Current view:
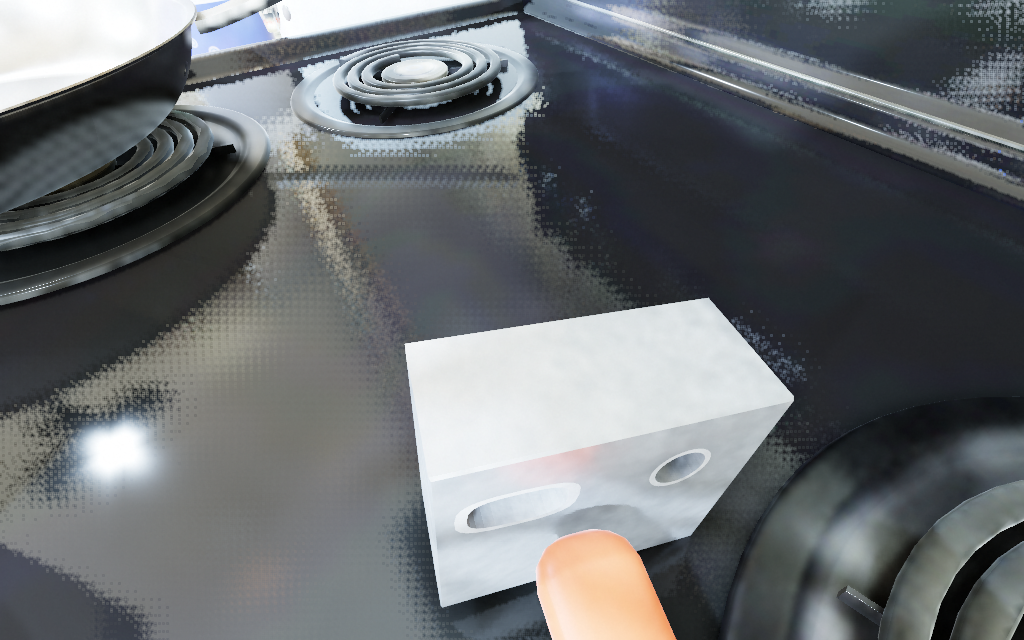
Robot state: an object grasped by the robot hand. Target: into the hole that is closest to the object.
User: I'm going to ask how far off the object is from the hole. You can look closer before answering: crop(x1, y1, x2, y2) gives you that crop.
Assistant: crop(370, 300, 710, 640)
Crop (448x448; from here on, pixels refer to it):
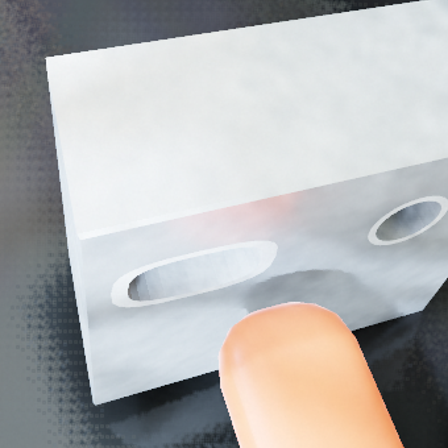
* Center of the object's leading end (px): (270, 313)
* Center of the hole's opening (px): (196, 274)
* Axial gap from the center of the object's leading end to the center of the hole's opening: 0.0067 m
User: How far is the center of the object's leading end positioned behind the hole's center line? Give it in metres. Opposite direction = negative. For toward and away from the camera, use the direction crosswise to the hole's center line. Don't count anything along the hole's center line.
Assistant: +0.0028
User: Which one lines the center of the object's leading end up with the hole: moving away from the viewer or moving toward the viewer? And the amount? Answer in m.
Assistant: 0.0028 m toward
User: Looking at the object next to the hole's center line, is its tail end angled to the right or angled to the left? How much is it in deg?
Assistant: 0°
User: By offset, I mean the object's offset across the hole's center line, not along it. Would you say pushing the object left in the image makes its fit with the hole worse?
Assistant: No
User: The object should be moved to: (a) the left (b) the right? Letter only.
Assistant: a
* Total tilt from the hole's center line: 1°
